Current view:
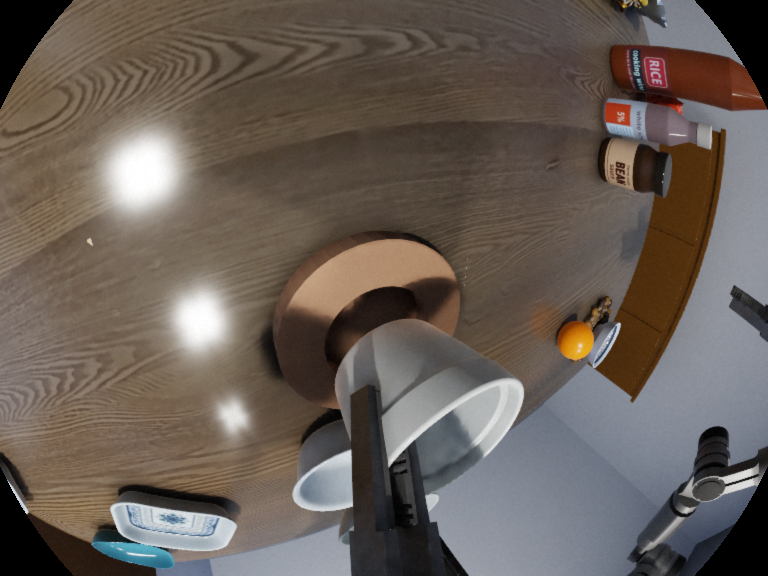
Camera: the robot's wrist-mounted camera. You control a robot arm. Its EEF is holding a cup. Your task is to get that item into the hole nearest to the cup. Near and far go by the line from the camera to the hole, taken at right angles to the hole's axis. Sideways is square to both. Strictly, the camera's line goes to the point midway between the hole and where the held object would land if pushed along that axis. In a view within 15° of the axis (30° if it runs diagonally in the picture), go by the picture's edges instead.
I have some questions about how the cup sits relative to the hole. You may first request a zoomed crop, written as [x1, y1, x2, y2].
[230, 200, 510, 480]
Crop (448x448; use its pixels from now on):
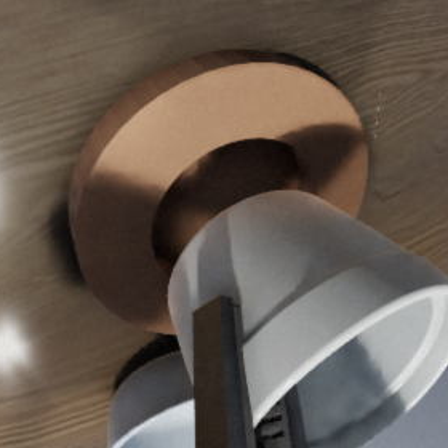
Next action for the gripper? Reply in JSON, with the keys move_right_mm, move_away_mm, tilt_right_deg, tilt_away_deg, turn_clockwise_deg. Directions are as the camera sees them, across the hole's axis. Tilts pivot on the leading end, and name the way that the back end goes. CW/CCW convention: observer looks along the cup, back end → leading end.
{"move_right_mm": 6.3, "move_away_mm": 3.8, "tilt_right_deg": -1, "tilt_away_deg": 0, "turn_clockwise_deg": 0}
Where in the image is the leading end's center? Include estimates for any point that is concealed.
(256, 270)
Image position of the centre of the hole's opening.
(239, 221)
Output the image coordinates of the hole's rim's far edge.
(273, 267)
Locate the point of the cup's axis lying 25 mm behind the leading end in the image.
(291, 314)
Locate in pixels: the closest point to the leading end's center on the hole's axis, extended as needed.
(273, 265)
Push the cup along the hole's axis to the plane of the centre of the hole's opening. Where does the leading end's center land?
(223, 225)
